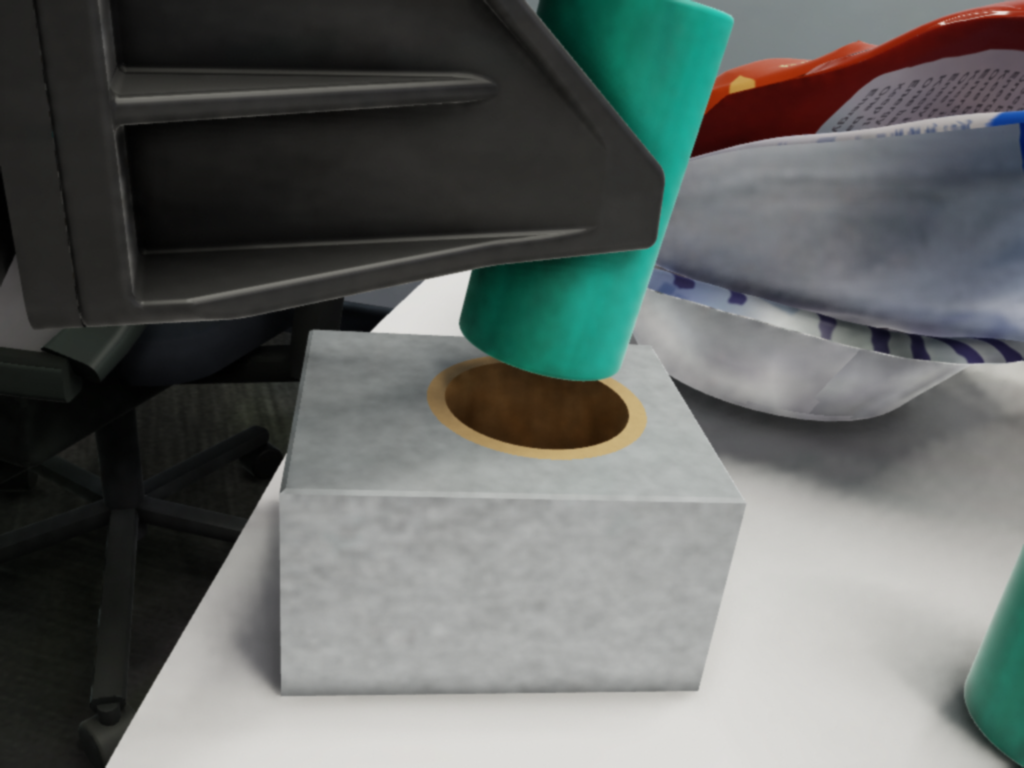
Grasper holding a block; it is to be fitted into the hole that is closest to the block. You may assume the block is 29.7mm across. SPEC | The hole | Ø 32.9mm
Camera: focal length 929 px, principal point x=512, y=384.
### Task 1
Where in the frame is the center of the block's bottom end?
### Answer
x=539, y=346
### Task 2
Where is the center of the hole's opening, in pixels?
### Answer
x=537, y=402
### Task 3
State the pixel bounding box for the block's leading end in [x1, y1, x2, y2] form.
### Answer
[458, 313, 620, 383]
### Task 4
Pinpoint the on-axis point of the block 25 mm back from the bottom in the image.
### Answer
x=578, y=210
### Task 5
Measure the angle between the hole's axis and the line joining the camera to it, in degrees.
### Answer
63
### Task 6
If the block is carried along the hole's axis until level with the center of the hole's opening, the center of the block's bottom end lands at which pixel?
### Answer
x=533, y=392
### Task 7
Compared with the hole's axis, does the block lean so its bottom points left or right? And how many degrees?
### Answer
8 deg left
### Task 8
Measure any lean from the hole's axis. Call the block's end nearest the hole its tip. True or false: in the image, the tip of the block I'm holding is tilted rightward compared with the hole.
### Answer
False
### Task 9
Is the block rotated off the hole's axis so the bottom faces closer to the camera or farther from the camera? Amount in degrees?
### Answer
5 deg closer
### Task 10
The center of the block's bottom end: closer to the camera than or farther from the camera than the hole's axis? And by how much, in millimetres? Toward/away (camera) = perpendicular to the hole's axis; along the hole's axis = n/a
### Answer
3.5 mm farther
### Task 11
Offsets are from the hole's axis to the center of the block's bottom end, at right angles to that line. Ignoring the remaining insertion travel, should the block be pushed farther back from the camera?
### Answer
No.
